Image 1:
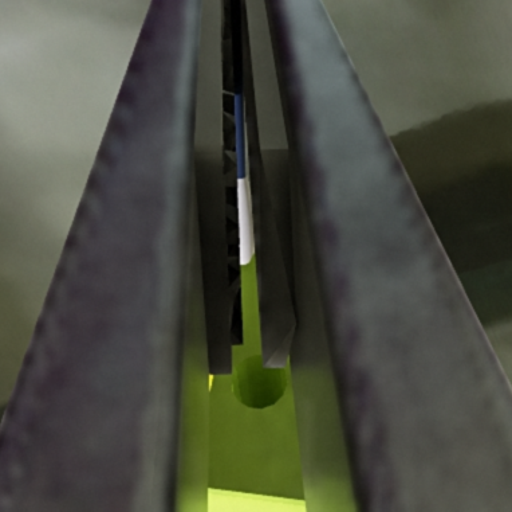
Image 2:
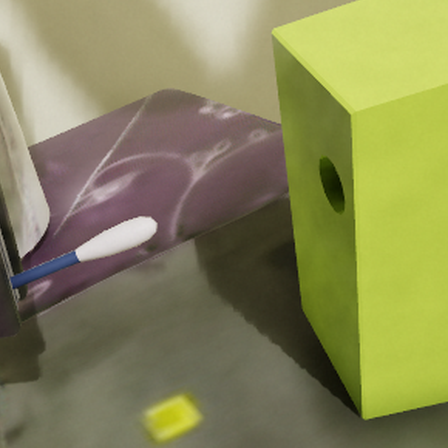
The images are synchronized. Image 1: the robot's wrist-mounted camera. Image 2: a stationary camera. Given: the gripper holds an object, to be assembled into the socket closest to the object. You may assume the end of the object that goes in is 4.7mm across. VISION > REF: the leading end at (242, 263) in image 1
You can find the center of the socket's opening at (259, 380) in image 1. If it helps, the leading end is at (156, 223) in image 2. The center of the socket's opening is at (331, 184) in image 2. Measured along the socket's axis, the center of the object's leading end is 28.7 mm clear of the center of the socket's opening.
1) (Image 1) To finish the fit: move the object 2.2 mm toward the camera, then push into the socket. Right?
No. That move goes the wrong way. Tilt the object's back end 6 deg left and 10 deg toward the camera, pivoting on its leading end. Shift the object 2.2 mm away from the camera. Then guide it straight in.
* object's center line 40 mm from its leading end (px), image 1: (233, 18)
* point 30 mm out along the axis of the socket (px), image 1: (240, 247)
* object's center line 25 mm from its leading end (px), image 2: (29, 276)
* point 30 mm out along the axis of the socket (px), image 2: (152, 236)
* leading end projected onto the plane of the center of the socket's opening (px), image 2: (329, 173)
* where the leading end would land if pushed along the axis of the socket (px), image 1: (260, 392)

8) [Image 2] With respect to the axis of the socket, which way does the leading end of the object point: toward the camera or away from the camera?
toward

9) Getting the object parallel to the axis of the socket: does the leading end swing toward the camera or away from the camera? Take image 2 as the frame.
away

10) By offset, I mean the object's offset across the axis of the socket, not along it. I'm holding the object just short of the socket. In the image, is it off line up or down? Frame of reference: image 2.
up
